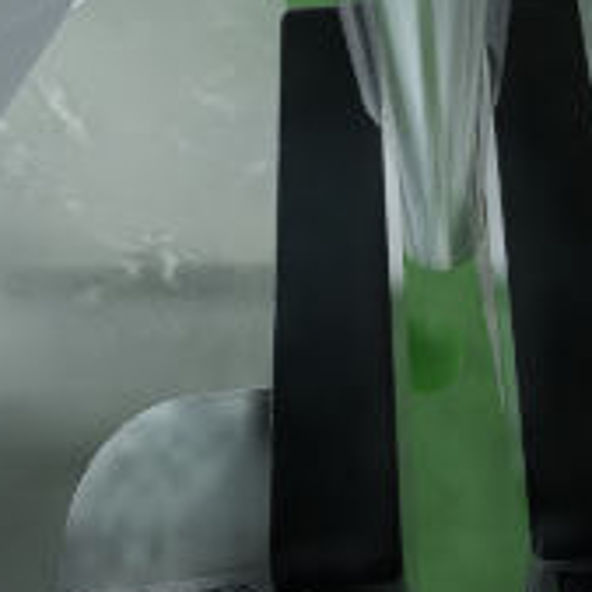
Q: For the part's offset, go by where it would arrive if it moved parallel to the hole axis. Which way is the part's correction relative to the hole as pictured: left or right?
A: Left
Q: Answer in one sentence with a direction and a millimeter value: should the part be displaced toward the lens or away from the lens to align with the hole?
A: It should be displaced 1.7 mm toward the lens.
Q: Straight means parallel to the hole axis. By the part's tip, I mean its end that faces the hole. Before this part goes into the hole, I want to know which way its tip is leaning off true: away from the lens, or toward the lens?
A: Away from the lens
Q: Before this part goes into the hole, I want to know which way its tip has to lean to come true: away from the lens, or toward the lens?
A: Toward the lens
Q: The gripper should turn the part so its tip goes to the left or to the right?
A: So the tip goes to the left.
